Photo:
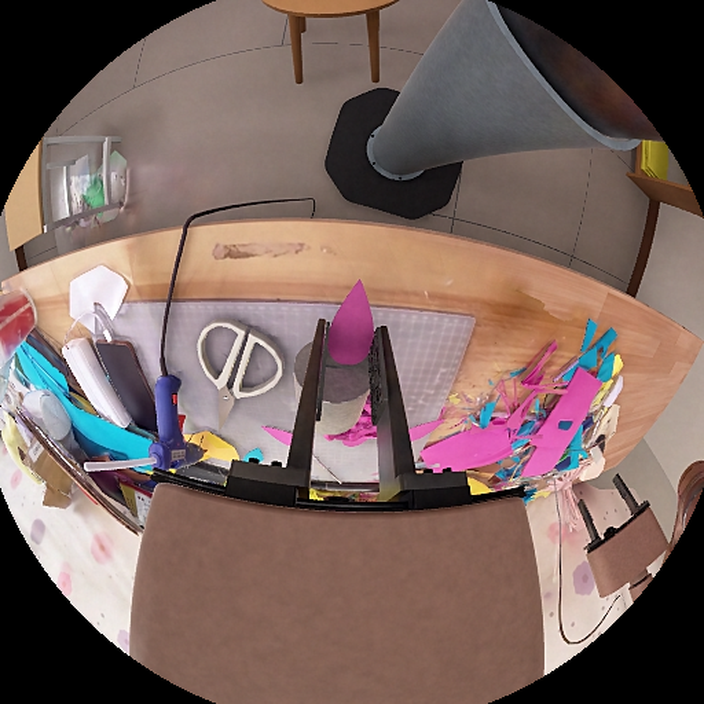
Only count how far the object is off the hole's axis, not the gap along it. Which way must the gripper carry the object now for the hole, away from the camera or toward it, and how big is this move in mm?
Toward the camera, 1.9 mm.
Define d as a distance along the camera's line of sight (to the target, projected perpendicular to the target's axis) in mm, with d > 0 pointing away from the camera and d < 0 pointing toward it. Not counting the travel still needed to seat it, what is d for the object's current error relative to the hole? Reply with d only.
1.9
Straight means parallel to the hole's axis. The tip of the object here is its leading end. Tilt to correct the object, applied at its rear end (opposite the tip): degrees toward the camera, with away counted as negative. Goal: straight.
2°
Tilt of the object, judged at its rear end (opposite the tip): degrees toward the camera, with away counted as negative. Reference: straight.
-2°
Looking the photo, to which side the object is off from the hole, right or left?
Right
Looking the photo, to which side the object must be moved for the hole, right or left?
Left
